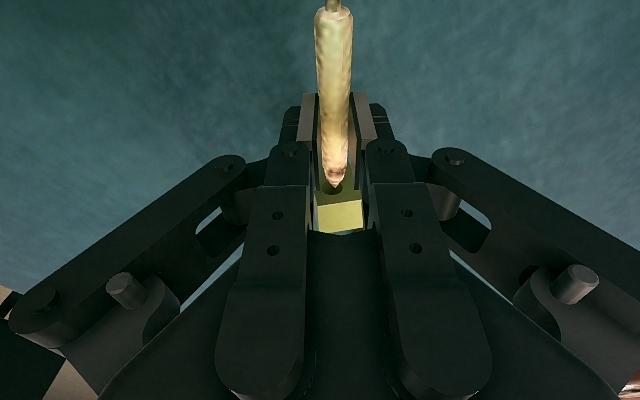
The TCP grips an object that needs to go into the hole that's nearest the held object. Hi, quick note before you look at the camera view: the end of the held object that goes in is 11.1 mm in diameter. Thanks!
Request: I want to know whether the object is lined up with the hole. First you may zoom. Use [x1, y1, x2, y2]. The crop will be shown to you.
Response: [290, 120, 390, 220]
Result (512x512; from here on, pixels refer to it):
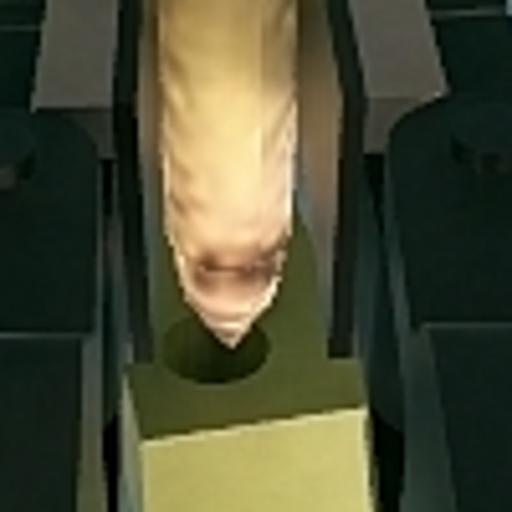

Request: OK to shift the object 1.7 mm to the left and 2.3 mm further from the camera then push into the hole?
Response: Not yet. Tilt the object's rear end 13° further from the camera, pivoting on its leading end. Then make that move, and guide it straight in.

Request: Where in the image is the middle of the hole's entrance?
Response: (214, 347)

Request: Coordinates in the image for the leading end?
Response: (229, 339)

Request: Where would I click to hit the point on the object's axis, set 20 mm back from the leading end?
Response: (228, 220)

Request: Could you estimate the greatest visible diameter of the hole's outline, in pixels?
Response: 110 px

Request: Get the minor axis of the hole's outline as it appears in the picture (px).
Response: 72 px

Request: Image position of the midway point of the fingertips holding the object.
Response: (227, 11)

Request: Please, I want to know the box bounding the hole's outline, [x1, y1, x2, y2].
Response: [159, 312, 270, 384]

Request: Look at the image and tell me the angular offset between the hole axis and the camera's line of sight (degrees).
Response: 49°

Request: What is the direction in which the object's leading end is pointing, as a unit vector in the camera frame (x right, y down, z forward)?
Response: [0.05, 0.56, 0.83]

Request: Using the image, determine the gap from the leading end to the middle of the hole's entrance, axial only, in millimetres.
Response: 3.0 mm

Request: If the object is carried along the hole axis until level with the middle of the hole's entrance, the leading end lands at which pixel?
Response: (229, 360)
